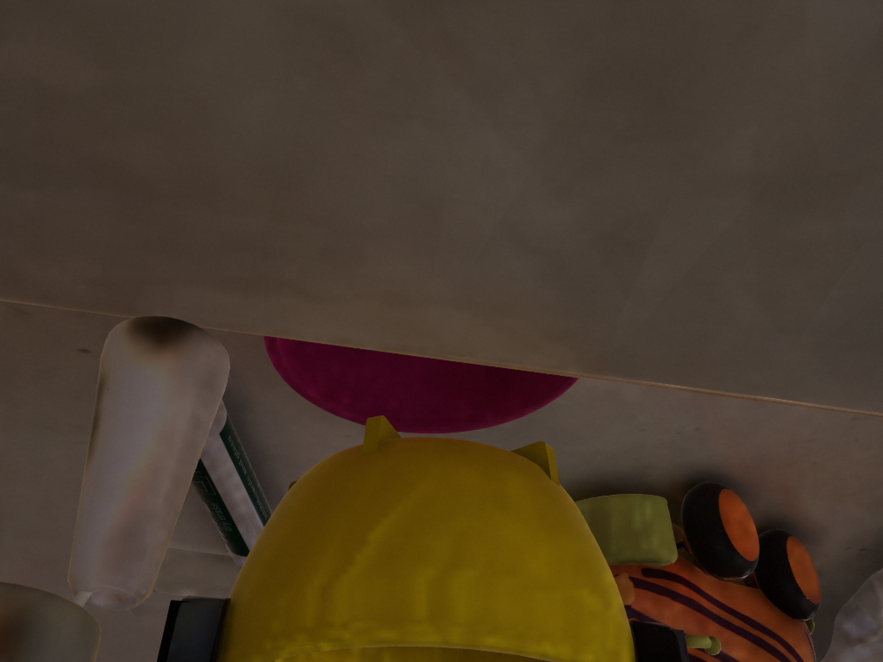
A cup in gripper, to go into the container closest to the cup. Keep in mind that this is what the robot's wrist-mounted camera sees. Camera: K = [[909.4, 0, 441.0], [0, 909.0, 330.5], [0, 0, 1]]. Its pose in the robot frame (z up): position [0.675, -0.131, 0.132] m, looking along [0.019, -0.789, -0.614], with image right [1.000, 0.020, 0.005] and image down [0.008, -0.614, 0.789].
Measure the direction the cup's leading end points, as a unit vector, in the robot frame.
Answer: [0.02, 0.02, -1.00]
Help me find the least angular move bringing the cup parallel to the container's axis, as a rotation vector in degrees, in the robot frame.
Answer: [-1, 1, 0]
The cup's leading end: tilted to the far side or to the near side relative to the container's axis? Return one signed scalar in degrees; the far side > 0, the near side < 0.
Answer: -1
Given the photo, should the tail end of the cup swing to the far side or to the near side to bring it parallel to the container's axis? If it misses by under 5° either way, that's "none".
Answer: none
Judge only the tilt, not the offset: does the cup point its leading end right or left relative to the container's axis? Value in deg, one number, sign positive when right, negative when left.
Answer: 1
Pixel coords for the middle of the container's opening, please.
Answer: (430, 348)
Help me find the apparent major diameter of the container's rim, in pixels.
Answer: 309
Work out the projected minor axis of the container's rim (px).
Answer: 186
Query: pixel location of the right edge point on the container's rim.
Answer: (584, 348)
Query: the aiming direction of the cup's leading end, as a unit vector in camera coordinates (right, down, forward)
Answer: [0.02, -0.80, 0.60]
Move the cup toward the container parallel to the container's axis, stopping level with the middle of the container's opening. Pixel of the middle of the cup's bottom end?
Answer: (431, 347)
